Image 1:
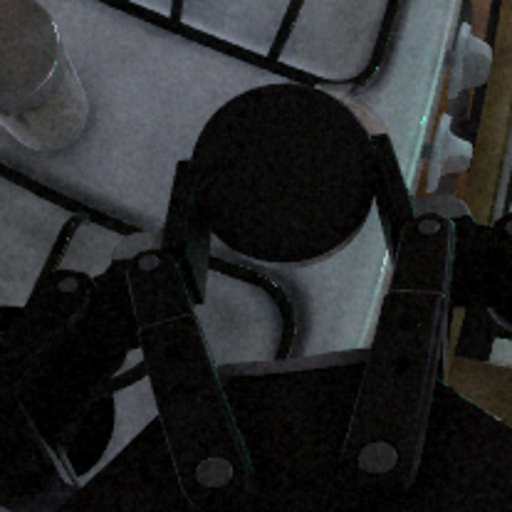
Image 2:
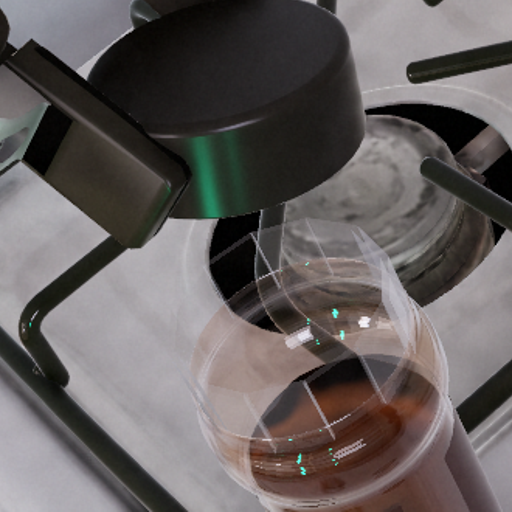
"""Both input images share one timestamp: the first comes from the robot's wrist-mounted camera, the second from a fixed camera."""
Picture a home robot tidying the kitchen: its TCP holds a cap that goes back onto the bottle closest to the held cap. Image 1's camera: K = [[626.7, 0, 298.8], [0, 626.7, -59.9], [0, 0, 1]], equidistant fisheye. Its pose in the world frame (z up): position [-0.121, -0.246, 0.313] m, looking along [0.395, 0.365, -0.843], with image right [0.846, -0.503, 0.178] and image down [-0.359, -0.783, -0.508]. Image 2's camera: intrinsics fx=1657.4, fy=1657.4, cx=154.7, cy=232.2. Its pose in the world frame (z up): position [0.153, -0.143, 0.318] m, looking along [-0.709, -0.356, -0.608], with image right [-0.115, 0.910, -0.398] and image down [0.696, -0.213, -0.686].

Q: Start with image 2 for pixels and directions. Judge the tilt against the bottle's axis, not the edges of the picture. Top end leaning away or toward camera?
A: away
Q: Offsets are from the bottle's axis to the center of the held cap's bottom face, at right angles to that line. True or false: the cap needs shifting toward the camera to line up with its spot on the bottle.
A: True
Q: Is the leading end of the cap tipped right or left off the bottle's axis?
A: left
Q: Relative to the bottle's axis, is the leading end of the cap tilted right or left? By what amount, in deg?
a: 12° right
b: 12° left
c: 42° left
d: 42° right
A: b
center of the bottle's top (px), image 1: [341, 145]
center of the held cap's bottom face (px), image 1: [287, 183]
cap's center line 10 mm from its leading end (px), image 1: [284, 176]
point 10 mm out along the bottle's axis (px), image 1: [348, 138]
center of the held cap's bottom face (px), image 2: [234, 144]
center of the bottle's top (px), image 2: [275, 304]
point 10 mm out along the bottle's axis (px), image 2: [256, 267]
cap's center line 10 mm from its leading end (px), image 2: [223, 98]
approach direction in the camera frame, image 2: [0.40, 0.69, 0.61]
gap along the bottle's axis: 17.9 mm
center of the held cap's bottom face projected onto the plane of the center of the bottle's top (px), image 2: [268, 210]
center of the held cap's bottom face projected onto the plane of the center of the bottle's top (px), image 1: [277, 192]
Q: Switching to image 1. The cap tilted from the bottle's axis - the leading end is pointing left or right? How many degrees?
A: 13° right
